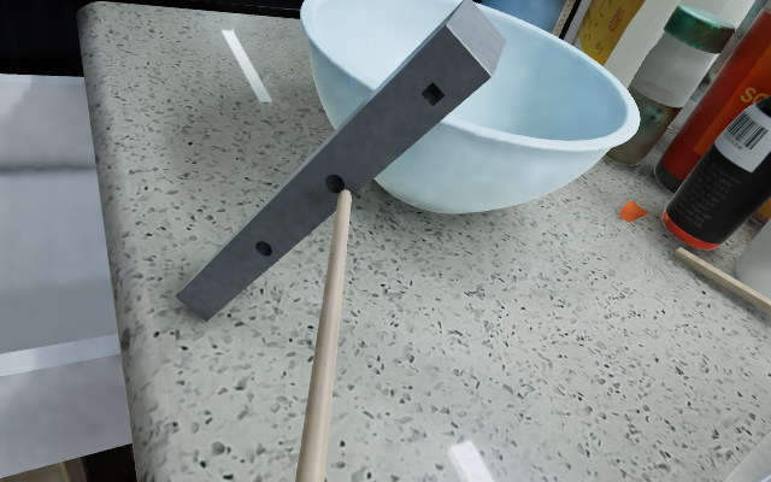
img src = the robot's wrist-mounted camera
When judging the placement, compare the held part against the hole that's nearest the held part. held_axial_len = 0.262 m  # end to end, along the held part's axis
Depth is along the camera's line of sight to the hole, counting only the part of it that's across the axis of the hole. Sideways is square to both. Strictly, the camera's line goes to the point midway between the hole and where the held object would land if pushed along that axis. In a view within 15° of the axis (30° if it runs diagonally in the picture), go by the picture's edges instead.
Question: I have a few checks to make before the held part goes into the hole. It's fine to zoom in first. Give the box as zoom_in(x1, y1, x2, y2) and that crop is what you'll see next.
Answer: zoom_in(270, 110, 430, 270)
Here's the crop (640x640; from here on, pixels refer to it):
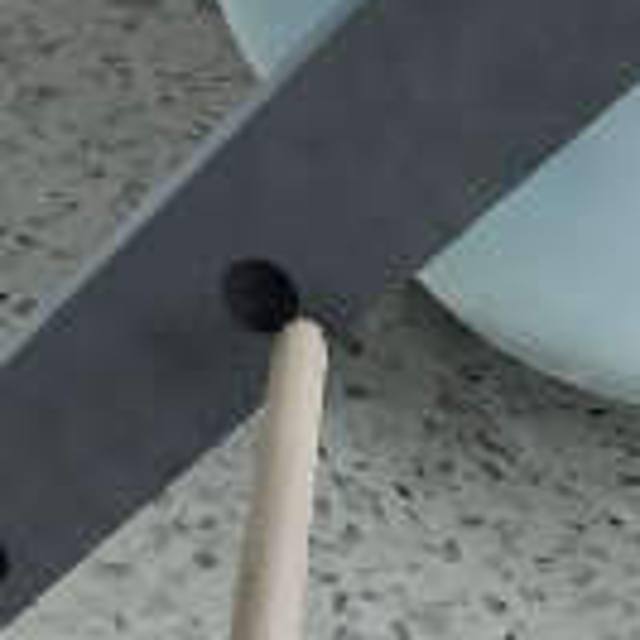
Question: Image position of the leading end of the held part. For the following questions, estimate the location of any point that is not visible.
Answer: (302, 326)
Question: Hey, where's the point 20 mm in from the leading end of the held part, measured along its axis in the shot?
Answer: (272, 570)
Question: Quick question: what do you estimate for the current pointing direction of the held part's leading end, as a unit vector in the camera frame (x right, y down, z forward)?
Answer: [0.05, -0.84, 0.55]
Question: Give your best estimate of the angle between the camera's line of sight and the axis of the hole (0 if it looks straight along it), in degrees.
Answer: 37°
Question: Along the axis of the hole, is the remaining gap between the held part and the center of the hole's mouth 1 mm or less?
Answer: no
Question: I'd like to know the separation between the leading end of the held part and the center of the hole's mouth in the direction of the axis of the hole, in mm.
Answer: 4.7 mm
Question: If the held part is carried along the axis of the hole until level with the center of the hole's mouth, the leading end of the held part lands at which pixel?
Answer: (325, 293)
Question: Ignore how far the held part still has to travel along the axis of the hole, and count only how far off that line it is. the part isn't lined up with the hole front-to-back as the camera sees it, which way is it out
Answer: forward, toward the camera
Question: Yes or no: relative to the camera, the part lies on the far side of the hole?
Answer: No
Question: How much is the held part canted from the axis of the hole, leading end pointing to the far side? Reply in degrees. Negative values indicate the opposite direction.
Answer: -11
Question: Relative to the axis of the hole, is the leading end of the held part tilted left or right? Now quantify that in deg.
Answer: left, 21°
